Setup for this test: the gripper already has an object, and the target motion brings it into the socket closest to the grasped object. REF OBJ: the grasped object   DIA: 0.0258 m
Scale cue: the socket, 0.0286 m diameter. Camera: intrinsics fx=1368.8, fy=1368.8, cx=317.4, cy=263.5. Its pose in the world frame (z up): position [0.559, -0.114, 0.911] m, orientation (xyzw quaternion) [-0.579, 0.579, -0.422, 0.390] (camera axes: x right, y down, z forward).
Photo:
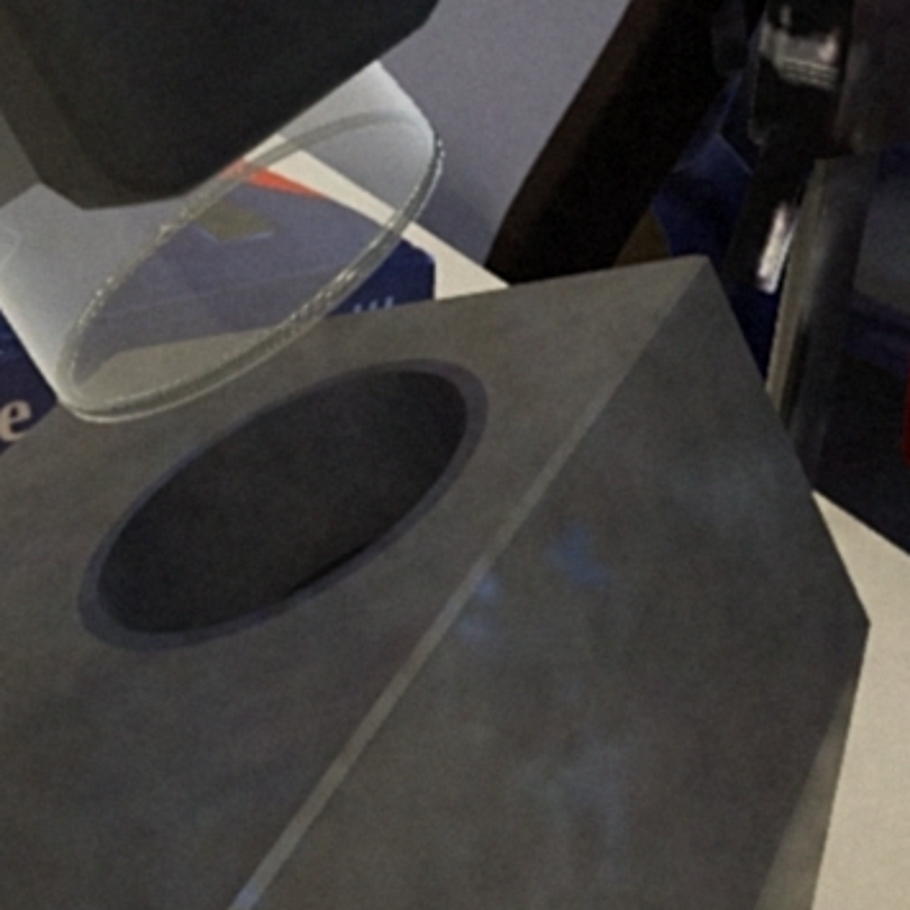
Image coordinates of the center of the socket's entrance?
(278,489)

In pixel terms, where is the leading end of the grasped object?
(246,260)

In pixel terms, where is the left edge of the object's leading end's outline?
(61,396)

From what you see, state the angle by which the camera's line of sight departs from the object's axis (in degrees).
70°

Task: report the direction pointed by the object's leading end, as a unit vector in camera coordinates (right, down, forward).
[0.54, 0.75, 0.38]

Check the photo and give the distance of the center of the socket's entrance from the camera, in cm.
9.6 cm

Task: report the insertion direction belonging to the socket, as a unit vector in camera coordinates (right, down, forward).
[0.46, 0.84, 0.28]

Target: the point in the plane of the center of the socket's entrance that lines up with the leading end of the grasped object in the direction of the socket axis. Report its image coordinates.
(392,520)

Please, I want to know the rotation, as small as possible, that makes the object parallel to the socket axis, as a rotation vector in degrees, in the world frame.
[6, 6, -3]

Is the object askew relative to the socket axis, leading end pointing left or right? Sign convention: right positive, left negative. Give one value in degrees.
7

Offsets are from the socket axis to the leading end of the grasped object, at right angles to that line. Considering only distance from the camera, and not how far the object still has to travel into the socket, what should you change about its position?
Move it farther from the camera

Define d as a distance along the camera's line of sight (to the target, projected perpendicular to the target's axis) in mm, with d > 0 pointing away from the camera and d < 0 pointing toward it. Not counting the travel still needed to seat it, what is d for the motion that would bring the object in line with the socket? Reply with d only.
12.5

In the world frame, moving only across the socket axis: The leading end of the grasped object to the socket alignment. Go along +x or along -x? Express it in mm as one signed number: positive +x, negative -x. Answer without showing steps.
11.0

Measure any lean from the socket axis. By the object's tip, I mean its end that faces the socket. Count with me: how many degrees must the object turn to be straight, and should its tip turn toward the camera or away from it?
5 degrees, toward the camera.

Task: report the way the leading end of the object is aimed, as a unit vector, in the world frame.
[0.08, -0.57, -0.81]
